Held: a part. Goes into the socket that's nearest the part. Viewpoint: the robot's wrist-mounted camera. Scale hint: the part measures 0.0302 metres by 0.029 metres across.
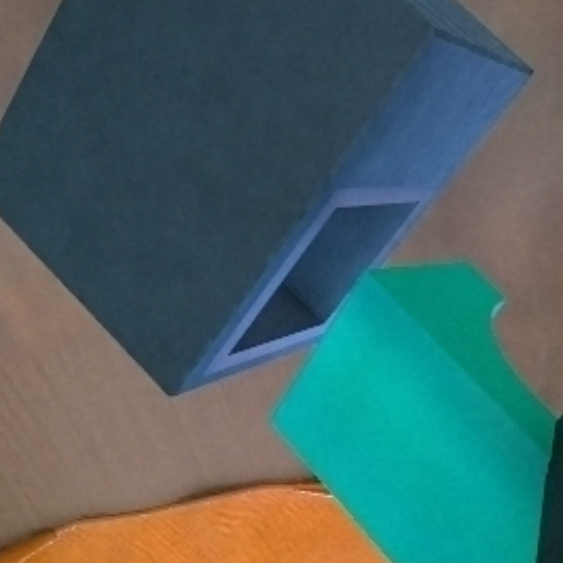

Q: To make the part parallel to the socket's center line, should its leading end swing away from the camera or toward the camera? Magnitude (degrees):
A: toward, 10°
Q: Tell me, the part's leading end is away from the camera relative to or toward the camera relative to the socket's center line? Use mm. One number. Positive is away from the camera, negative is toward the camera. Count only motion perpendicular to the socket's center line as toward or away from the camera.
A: -25
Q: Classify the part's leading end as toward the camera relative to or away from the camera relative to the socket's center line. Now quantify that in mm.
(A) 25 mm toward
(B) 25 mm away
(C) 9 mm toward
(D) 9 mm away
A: A
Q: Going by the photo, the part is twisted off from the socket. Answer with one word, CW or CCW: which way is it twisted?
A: CCW
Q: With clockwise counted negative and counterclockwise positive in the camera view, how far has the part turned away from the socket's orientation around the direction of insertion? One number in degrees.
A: +4°
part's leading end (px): (371, 335)
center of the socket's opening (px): (329, 274)
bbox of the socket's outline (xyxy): [227, 201, 420, 356]
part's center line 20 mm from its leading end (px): (455, 423)
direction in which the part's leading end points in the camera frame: [-0.68, -0.67, 0.30]
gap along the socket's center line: 20 mm
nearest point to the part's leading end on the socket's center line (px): (401, 345)
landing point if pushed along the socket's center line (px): (287, 251)
